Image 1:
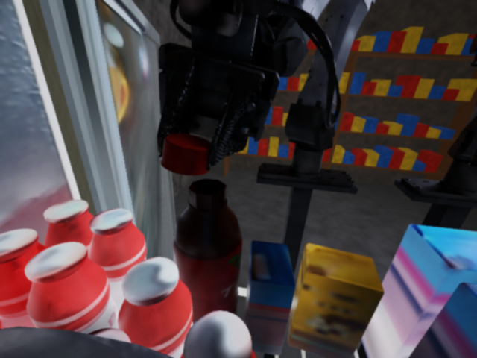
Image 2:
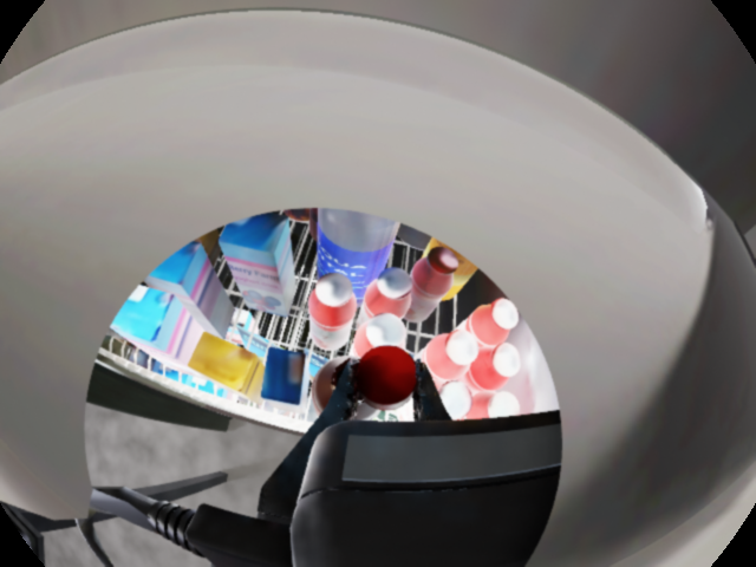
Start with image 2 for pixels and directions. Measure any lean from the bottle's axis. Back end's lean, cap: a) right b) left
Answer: b
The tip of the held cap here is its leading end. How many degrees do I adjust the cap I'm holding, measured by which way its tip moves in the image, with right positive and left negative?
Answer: -11°
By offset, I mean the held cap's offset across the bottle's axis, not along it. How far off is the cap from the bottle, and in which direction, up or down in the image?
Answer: 3.3 mm down
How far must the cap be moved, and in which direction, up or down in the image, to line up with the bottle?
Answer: 3.3 mm up
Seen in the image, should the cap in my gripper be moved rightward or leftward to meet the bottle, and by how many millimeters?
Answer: Leftward, 14.4 mm
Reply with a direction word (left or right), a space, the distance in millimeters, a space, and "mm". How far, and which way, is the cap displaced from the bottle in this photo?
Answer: right 14.4 mm
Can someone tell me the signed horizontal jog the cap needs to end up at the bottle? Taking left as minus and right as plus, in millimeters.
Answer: -14.4 mm
